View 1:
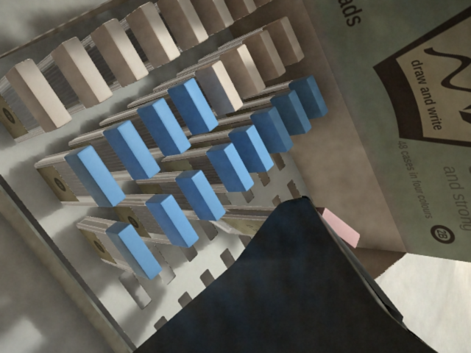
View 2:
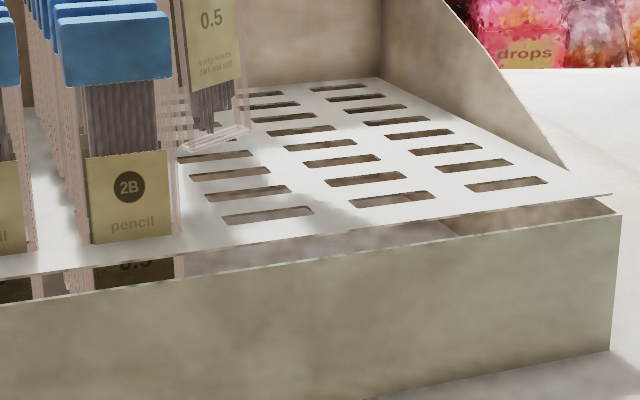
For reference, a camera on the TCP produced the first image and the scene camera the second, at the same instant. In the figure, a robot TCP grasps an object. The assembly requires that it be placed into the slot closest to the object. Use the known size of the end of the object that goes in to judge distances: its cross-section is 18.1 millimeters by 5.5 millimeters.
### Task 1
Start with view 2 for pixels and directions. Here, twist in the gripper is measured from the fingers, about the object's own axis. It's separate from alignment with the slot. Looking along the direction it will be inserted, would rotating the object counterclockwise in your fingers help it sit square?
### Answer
No
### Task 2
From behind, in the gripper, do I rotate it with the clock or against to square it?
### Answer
with
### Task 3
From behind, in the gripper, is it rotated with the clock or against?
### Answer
against
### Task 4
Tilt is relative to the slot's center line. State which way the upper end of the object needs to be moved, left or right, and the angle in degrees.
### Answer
Right, 3 degrees
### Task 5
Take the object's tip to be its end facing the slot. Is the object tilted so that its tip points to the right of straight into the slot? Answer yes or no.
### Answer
yes
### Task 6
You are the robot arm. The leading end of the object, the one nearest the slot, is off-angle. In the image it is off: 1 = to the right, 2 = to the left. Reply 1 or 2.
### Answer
1
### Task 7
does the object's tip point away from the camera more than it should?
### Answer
yes
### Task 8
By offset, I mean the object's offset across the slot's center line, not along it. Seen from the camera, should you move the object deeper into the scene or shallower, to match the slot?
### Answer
Shallower
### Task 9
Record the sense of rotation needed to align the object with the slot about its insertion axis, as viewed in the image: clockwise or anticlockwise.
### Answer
clockwise
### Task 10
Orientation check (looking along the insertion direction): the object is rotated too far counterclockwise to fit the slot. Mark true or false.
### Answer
True
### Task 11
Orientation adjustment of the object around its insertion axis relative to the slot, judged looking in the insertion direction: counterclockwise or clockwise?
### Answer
clockwise
